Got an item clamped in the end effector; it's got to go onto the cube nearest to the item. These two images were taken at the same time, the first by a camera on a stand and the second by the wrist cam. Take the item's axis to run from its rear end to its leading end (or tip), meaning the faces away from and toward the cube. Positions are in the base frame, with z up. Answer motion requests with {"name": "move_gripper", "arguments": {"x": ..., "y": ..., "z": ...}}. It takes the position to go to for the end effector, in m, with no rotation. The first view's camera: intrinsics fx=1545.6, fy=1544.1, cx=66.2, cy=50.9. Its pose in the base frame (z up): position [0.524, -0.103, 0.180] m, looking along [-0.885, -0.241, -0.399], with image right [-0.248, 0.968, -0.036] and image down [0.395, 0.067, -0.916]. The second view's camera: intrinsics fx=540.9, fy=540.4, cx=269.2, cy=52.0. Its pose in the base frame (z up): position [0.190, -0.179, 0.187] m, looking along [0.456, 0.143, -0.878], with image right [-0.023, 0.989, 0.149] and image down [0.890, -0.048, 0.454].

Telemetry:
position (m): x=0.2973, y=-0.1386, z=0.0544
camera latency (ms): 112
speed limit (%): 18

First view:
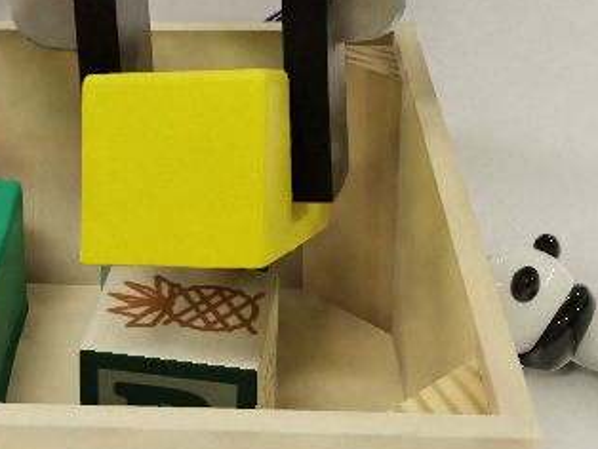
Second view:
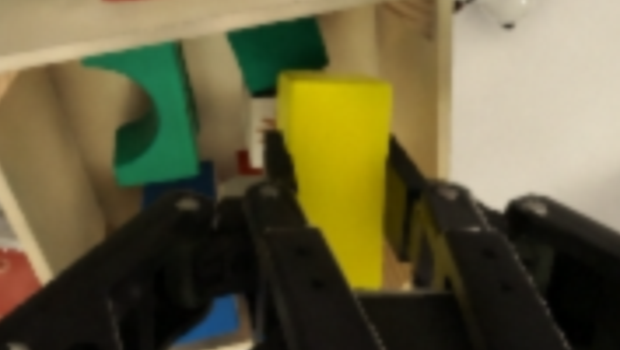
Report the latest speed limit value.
18%

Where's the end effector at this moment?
x=0.2973, y=-0.1386, z=0.0544

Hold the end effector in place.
{"name": "move_gripper", "arguments": {"x": 0.2973, "y": -0.1386, "z": 0.0544}}
